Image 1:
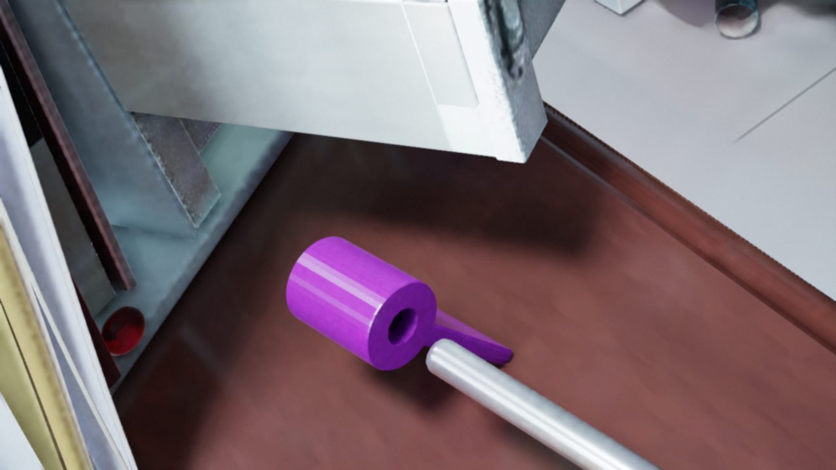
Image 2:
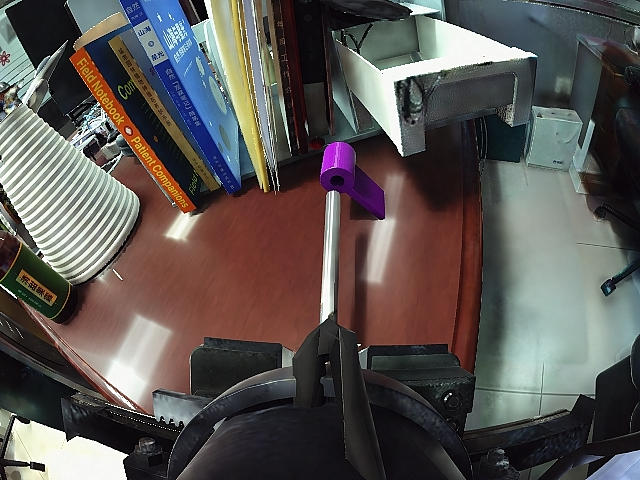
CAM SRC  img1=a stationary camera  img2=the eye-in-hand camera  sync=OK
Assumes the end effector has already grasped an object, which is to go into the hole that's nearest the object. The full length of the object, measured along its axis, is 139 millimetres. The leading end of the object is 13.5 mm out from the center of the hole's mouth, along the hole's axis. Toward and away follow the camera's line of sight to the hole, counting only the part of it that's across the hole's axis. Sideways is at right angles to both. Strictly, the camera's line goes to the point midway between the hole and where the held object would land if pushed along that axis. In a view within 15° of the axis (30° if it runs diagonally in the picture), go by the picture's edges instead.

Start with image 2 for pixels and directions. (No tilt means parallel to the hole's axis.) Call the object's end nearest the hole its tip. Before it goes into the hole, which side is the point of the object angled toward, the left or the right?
It's angled toward the left.
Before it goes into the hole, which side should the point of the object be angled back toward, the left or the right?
It should be angled back toward the right.
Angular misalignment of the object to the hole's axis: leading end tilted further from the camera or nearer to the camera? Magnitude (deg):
nearer, 6°
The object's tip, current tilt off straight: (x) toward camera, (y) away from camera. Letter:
x
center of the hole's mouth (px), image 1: (403, 326)
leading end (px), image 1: (433, 351)
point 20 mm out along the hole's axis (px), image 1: (456, 358)
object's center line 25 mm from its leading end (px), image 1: (508, 398)
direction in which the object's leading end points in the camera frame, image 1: [-0.74, -0.42, 0.52]
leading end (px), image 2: (333, 193)
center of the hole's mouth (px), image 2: (337, 181)
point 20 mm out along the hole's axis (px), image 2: (335, 199)
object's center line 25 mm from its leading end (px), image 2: (332, 221)
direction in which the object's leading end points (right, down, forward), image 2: [0.05, -0.85, 0.53]
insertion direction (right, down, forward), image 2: [0.10, -0.79, 0.61]
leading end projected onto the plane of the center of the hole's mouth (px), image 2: (334, 180)
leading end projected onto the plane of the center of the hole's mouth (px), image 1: (398, 330)
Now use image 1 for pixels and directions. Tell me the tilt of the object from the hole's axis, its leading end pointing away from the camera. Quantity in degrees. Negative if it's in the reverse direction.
-7
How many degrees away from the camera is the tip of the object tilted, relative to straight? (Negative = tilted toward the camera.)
-7°
